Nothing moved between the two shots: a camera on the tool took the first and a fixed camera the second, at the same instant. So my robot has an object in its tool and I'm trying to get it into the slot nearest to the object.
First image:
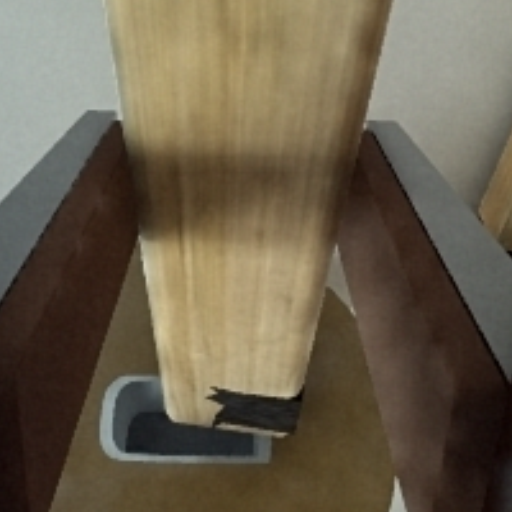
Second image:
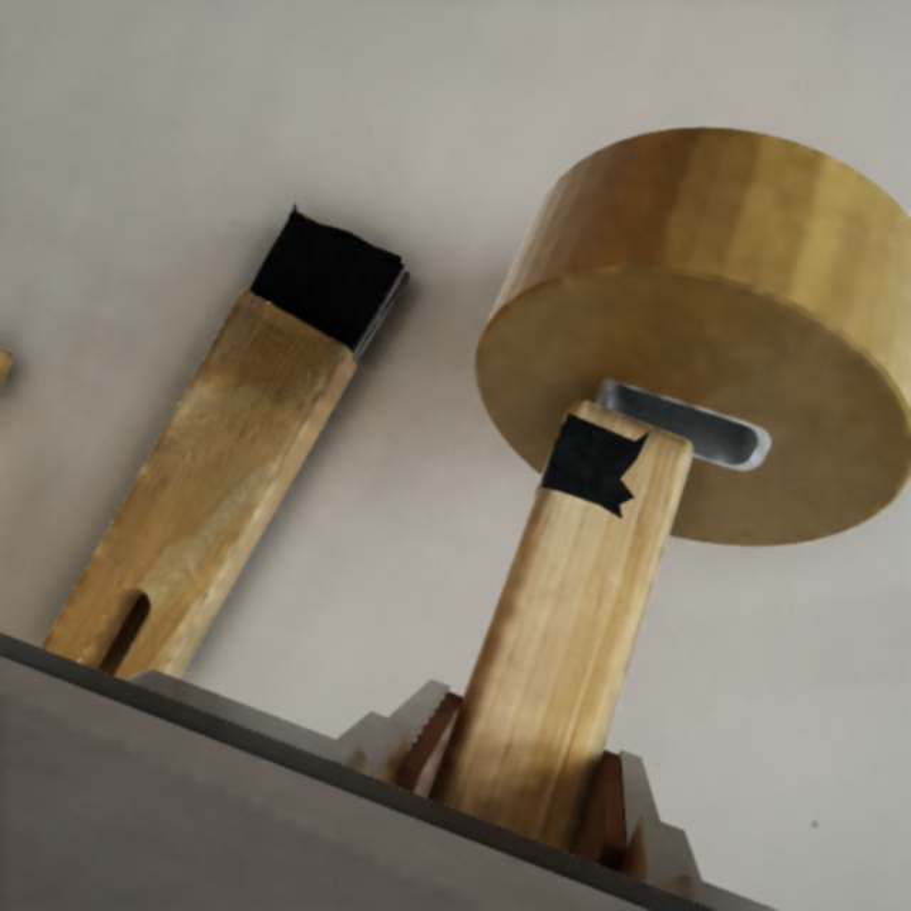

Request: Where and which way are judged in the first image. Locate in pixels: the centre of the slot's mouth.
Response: (186, 416)

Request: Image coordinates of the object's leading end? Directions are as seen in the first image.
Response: (230, 406)

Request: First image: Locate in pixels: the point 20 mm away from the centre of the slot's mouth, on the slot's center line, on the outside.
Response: (181, 386)

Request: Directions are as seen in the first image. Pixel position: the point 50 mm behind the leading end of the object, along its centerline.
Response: (235, 273)

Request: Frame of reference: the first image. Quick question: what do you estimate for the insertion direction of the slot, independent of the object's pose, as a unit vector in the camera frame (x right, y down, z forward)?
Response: [-0.03, 0.59, 0.80]

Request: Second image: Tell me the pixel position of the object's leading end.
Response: (630, 427)

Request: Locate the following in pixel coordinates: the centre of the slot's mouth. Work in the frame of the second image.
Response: (679, 427)

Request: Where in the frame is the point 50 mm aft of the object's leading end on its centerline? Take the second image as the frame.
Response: (553, 662)

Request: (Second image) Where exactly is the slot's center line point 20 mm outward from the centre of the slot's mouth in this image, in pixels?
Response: (654, 511)

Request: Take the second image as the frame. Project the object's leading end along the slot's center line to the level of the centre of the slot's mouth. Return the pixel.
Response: (634, 417)

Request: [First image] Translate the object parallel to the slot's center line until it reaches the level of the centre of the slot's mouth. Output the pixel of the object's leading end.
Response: (230, 409)

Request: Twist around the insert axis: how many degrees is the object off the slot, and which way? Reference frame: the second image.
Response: 7°, clockwise

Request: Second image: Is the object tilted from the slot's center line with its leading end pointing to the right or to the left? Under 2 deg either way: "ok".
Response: ok

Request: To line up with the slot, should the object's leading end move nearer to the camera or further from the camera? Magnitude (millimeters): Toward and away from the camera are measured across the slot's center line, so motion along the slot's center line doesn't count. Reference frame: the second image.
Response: nearer, 1.2 mm

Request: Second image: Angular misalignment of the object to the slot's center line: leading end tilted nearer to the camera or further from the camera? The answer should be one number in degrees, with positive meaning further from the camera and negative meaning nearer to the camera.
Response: -6

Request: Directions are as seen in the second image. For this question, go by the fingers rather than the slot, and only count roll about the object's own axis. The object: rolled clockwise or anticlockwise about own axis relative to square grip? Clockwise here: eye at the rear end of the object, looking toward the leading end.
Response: clockwise

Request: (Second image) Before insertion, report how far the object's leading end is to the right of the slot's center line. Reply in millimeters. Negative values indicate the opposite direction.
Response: -9.1

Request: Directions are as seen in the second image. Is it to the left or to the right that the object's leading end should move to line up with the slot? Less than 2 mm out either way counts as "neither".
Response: right
